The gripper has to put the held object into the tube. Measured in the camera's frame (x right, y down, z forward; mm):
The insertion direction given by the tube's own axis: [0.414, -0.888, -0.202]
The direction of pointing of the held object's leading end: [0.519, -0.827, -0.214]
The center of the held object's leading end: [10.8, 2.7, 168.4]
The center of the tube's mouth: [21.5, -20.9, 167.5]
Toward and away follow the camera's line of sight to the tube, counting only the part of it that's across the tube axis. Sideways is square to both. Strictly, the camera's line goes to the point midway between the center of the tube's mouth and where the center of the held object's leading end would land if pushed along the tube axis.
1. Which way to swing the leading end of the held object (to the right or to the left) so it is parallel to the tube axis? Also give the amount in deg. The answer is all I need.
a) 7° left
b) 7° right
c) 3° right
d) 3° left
a
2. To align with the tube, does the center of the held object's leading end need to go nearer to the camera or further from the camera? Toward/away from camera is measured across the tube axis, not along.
further
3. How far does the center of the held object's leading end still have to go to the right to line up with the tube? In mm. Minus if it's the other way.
-0.6
